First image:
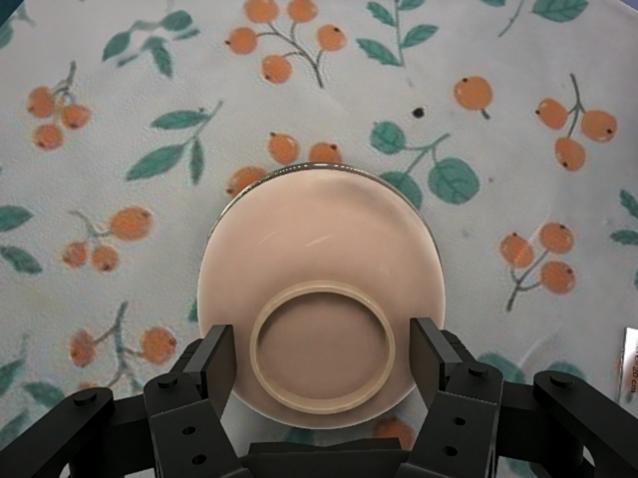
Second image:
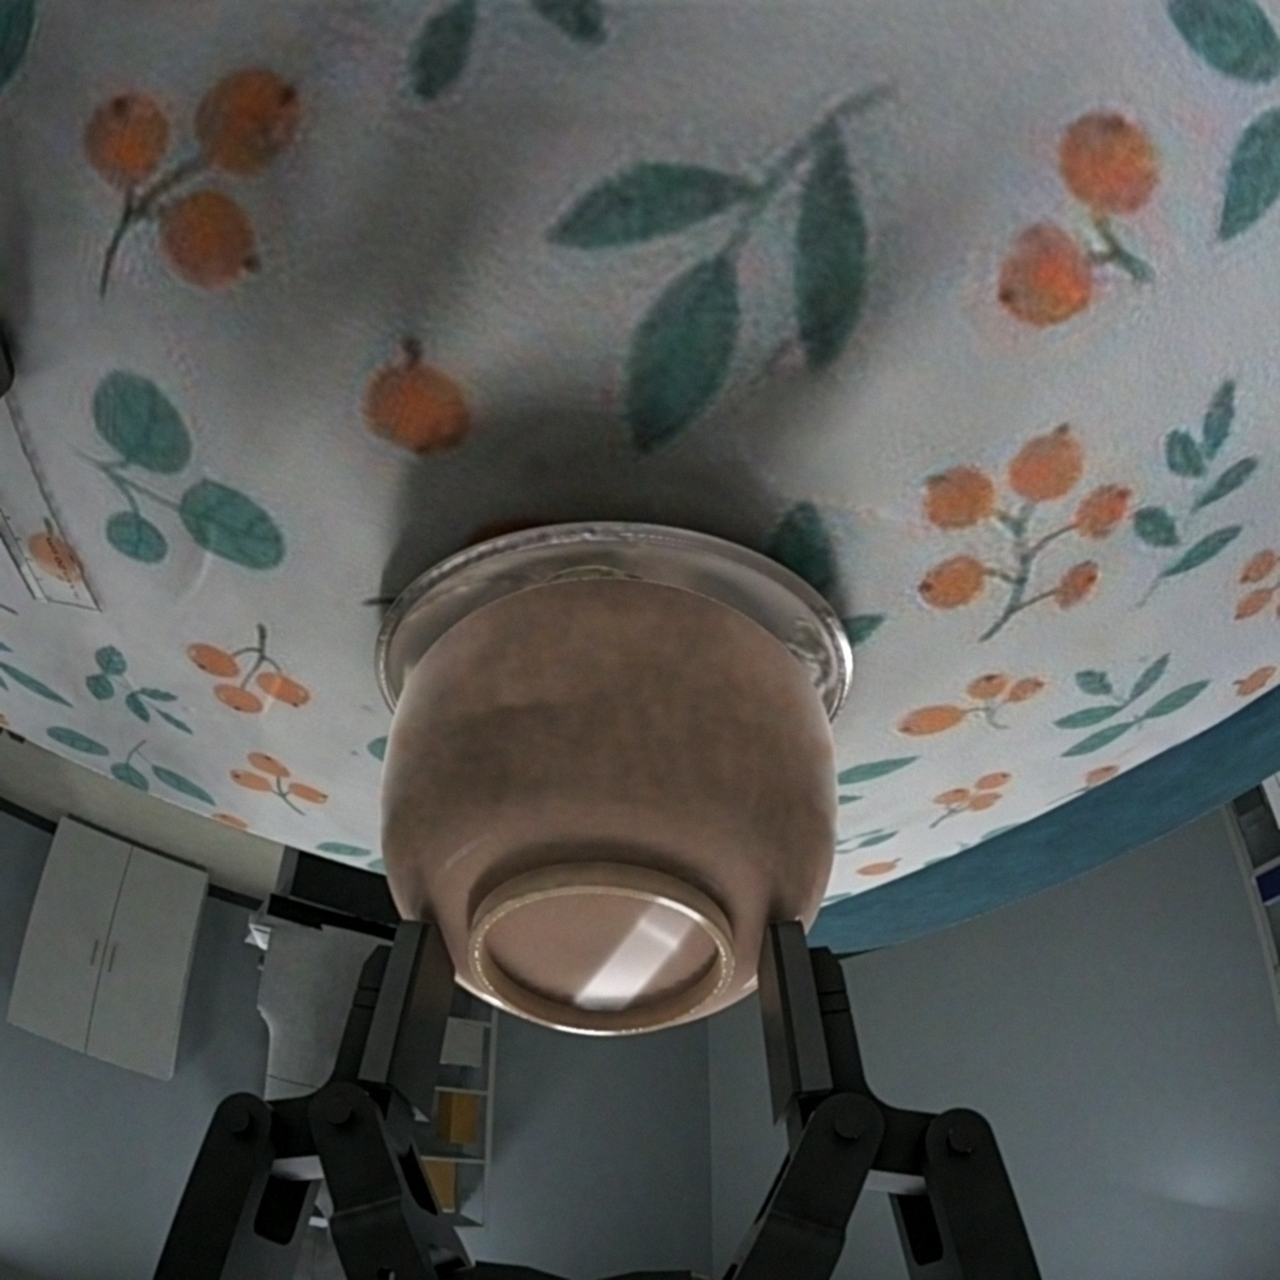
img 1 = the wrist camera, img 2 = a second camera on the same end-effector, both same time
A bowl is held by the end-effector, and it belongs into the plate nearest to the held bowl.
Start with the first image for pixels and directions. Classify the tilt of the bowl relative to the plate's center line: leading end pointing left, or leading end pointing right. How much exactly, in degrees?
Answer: 0°
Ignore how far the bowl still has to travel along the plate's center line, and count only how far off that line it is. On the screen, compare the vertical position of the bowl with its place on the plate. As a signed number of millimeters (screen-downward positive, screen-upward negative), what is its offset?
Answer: +6.0 mm
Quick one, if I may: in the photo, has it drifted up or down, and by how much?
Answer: Down, 6.0 mm
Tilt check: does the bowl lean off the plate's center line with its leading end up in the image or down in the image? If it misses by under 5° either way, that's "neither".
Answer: Up
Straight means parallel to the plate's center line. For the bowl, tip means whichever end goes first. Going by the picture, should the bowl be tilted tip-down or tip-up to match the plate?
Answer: tip-down
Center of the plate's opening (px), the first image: (320,279)
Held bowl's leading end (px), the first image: (320,288)
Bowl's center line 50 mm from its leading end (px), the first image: (321,340)
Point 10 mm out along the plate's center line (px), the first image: (320,278)
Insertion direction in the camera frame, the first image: [0.00, 0.15, 0.99]
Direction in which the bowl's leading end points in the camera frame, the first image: [0.00, -0.28, 0.96]
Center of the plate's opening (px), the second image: (612,709)
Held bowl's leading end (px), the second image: (610,788)
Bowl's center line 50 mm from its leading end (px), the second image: (601,937)
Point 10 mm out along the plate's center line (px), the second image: (612,738)
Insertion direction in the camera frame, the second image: [0.00, -0.78, 0.63]
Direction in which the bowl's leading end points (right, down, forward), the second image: [0.00, -0.44, 0.90]
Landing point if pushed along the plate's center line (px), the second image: (612,697)
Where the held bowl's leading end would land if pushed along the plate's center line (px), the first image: (320,289)
